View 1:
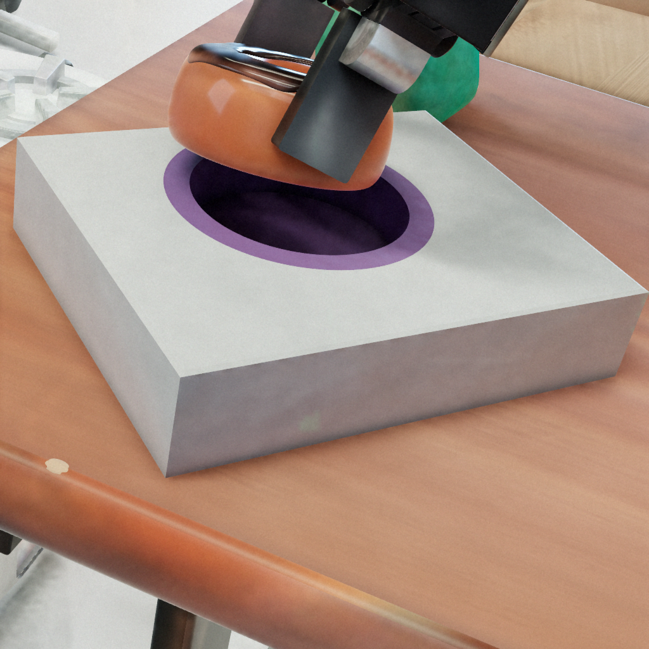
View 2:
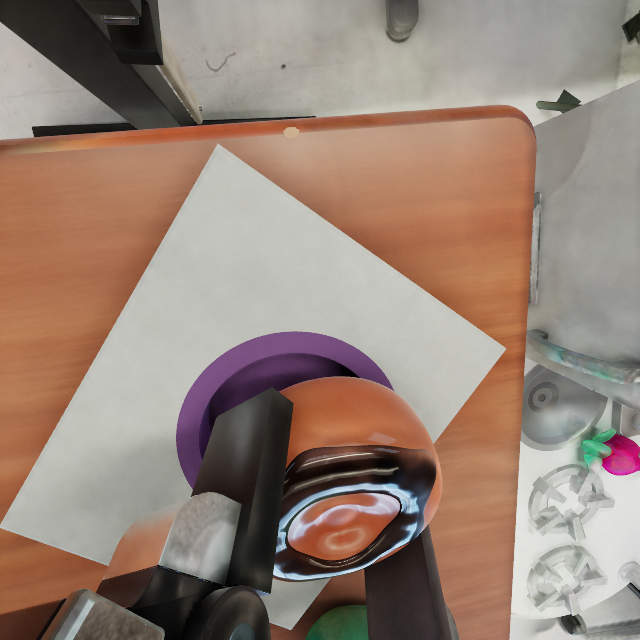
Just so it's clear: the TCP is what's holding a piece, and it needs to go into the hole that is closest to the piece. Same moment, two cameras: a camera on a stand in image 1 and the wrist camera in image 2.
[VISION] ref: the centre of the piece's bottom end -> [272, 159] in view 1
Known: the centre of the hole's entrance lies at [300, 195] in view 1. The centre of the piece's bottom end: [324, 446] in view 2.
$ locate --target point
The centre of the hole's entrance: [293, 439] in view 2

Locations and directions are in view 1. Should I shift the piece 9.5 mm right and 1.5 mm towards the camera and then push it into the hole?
Not yet. Tilt the piece's back end 3° left and 16° towards the camera, pivoting on its leading end. Then make that move, and guide it straight in.
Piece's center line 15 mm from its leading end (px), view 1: [285, 106]
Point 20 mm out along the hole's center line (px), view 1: [313, 130]
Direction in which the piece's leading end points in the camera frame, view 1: [-0.25, 0.92, 0.30]
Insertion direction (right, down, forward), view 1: [-0.18, 0.81, 0.55]
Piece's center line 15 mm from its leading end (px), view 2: [334, 489]
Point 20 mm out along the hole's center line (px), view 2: [297, 480]
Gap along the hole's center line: 8.4 mm
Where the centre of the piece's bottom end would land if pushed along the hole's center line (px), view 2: [320, 431]
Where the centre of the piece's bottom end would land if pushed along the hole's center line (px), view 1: [267, 186]

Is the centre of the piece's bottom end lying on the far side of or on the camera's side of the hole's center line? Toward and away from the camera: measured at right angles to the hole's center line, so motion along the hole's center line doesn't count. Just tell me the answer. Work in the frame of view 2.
Camera's side

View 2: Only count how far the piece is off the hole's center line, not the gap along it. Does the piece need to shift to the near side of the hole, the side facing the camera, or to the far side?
far

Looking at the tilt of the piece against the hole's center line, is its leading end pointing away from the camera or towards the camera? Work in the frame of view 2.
Towards

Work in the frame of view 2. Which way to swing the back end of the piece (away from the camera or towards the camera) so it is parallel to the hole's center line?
Towards
